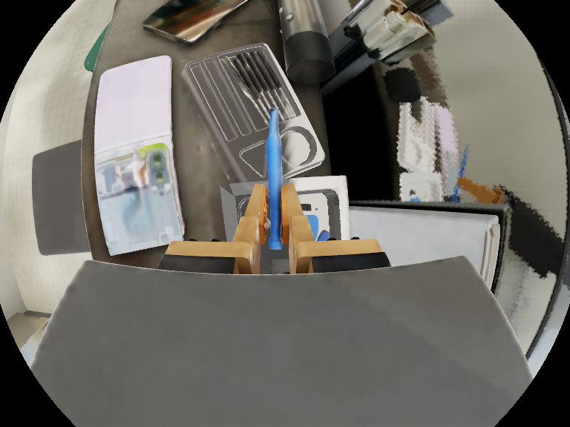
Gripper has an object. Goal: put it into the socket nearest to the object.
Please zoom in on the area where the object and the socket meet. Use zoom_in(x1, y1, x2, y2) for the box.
zoom_in(230, 200, 340, 310)
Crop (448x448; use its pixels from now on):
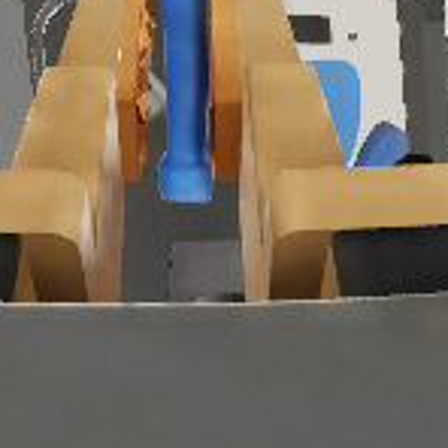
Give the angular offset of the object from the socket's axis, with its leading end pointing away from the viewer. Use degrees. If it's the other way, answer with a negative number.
9
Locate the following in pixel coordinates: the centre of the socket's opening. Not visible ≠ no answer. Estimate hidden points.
(221, 302)
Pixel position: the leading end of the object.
(186, 202)
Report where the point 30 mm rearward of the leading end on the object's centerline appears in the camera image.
(182, 35)
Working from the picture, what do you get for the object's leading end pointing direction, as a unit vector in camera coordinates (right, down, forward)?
[0.00, 0.88, 0.47]
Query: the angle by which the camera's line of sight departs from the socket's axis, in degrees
54°
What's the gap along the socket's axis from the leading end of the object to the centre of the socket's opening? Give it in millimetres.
20.4 mm
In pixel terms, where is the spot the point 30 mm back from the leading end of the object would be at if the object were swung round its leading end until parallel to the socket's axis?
(177, 23)
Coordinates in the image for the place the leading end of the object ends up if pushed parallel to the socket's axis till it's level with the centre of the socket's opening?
(192, 304)
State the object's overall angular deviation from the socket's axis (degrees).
9°
